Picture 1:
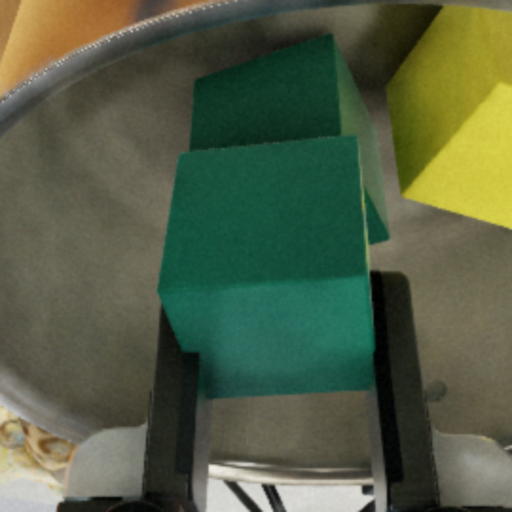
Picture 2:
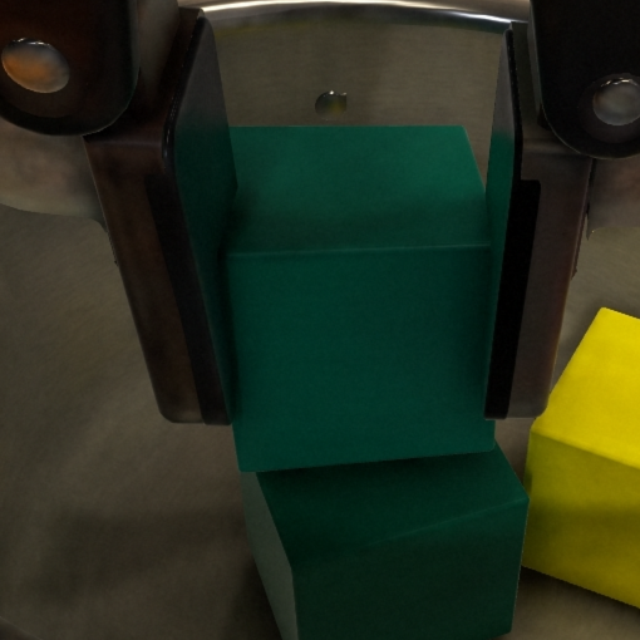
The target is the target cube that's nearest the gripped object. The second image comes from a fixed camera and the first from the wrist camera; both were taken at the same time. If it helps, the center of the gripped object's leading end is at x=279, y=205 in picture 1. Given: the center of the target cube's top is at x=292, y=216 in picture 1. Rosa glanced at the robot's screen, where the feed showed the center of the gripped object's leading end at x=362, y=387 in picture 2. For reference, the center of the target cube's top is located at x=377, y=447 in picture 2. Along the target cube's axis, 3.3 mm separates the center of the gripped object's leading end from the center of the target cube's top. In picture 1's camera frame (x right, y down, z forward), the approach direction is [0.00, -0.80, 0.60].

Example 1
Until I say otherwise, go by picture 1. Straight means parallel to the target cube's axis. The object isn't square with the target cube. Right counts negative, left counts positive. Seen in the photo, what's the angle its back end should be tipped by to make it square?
-2°

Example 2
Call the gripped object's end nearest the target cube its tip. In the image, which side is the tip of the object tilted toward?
Right

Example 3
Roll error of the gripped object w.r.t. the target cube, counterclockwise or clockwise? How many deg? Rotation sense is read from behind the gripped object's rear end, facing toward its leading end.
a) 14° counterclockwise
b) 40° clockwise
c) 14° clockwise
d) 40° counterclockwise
c

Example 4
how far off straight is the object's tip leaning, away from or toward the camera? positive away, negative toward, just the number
+5°

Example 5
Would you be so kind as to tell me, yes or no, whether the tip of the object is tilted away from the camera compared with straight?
Yes

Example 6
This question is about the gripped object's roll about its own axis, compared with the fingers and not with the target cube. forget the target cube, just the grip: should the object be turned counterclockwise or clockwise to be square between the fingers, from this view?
clockwise

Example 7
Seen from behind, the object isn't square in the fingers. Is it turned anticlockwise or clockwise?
anticlockwise

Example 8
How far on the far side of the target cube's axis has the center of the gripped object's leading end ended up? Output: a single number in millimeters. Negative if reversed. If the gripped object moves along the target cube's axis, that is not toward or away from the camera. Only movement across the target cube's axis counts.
-7.3

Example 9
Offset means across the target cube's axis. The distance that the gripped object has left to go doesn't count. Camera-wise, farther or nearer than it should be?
Nearer
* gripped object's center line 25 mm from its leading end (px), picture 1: x=276, y=321
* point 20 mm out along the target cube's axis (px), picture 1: x=294, y=309
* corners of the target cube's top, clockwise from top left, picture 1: x=183, y=189, x=342, y=142, x=392, y=241, x=251, y=276
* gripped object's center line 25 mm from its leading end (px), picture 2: x=353, y=214
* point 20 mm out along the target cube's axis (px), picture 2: x=376, y=325
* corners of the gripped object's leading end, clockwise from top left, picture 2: x=241, y=328, x=461, y=316, x=495, y=453, x=238, y=476
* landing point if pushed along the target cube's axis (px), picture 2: x=362, y=406
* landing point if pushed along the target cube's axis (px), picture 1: x=279, y=191
